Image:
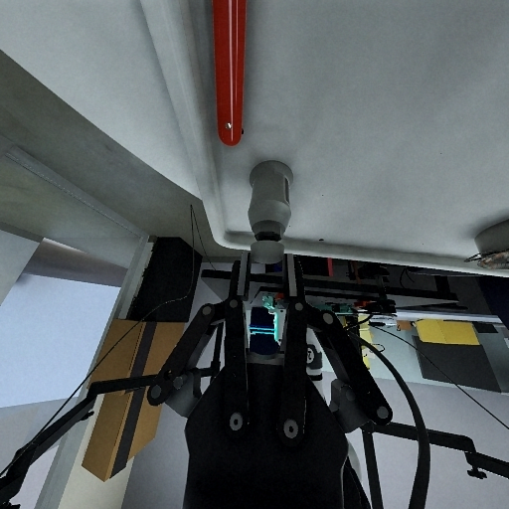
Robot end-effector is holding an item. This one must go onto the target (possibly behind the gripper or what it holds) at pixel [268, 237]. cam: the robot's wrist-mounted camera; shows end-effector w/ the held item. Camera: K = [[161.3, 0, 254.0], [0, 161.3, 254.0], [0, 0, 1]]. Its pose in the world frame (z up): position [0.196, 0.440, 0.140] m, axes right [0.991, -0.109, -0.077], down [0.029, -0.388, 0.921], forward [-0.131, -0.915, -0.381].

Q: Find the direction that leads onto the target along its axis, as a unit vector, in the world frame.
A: [0.00, 0.00, -1.00]
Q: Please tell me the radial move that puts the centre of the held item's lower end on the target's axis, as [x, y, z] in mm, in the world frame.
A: [0.3, 3.2, 0.0]
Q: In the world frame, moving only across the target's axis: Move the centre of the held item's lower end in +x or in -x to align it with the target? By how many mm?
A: 0 mm
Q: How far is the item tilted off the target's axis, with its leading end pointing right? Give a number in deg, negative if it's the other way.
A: -1
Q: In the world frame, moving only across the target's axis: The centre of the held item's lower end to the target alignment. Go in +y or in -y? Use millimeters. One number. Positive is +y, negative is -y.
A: 3
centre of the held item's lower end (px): [267, 248]
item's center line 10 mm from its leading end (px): [267, 259]
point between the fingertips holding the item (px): [266, 256]
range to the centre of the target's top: 14.1 cm
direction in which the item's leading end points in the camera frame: [0.06, -0.92, 0.38]
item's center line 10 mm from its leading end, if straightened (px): [266, 258]
